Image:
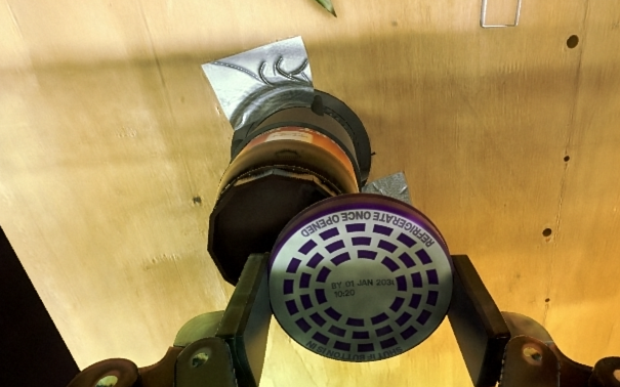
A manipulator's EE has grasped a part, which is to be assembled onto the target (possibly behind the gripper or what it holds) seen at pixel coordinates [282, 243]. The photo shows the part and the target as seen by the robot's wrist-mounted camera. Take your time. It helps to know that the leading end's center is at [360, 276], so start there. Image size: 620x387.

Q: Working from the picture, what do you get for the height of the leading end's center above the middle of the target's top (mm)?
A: 20.2 mm
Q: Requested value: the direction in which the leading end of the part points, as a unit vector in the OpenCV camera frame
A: [-0.02, -0.37, 0.93]
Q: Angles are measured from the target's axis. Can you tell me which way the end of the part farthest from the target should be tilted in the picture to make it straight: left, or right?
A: Right
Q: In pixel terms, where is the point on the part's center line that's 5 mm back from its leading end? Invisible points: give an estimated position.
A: [360, 285]
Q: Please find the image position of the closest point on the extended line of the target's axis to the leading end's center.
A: [276, 271]
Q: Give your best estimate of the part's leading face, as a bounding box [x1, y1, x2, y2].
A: [268, 192, 450, 346]
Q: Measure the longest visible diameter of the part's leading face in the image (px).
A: 182 px
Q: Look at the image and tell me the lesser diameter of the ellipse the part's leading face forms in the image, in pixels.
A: 153 px
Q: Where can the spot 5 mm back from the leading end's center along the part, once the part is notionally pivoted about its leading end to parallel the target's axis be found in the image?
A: [361, 284]
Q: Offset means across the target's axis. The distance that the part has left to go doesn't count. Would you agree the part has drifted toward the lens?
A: No
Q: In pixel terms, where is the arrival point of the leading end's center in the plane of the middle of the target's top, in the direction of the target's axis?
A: [355, 248]
